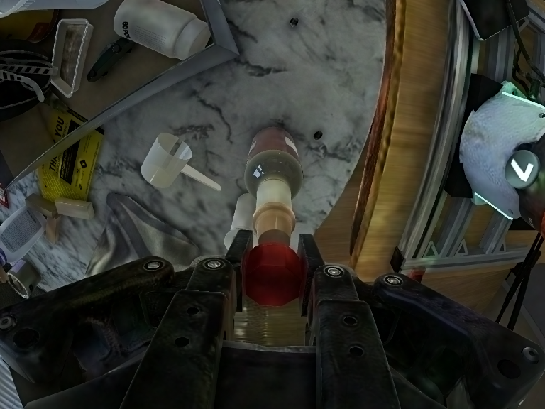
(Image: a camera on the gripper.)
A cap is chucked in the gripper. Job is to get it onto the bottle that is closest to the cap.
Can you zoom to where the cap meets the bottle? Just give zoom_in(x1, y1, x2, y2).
zoom_in(210, 160, 370, 320)
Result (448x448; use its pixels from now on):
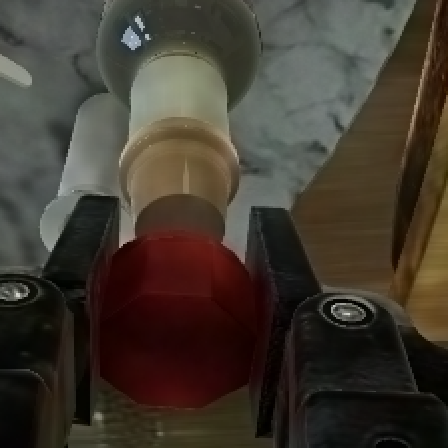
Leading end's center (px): (176, 291)
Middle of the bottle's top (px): (180, 231)
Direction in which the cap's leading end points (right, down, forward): [0.03, -0.44, 0.90]
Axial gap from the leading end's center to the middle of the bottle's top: 26.5 mm
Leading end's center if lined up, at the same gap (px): (181, 328)
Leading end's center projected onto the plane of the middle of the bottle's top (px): (175, 195)
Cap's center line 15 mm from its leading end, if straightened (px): (176, 362)
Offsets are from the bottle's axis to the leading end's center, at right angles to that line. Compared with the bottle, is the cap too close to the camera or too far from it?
Too close
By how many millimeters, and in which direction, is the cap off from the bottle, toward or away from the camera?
8.7 mm toward the camera
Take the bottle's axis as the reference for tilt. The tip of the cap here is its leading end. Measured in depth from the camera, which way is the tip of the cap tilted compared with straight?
Away from the camera
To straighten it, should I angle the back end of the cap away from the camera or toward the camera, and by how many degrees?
Away from the camera, 3.4 degrees
